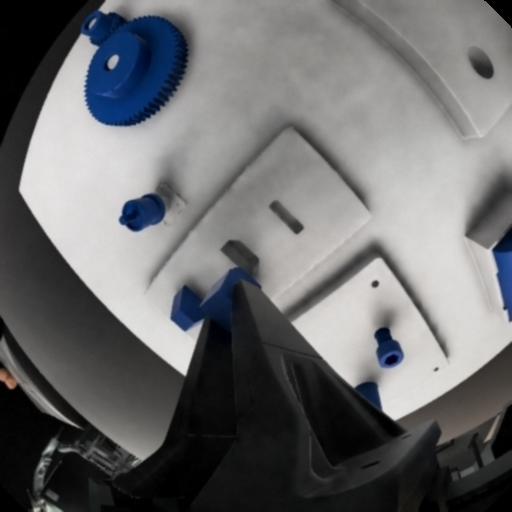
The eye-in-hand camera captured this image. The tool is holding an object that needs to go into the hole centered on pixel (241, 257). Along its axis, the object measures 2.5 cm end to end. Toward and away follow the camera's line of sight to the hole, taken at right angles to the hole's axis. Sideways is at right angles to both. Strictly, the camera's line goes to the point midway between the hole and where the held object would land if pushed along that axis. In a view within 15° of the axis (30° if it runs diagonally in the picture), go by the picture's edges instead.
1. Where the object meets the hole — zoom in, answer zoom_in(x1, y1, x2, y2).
zoom_in(190, 210, 310, 330)
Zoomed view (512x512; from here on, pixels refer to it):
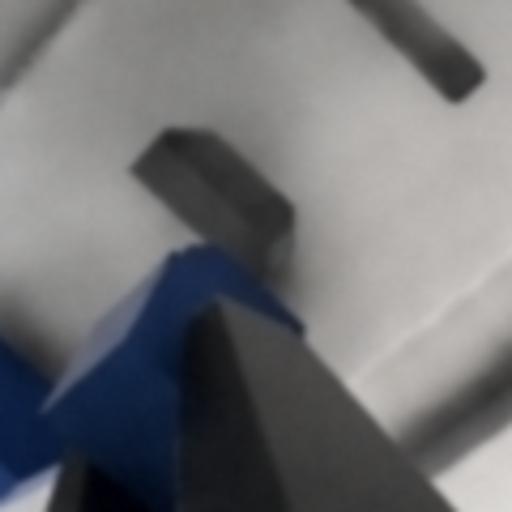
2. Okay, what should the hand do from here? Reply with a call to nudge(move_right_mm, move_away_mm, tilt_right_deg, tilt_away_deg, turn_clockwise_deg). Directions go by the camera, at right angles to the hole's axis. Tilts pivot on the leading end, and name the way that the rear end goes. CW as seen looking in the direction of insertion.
nudge(-6.6, -7.9, -2, -1, 0)
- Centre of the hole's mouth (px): (221, 200)
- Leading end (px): (236, 308)
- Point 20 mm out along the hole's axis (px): (167, 287)
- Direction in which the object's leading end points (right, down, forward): [0.17, -0.41, 0.90]
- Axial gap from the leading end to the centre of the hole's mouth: 0.005 m
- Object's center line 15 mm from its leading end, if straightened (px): (200, 386)
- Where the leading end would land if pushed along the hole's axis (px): (245, 288)
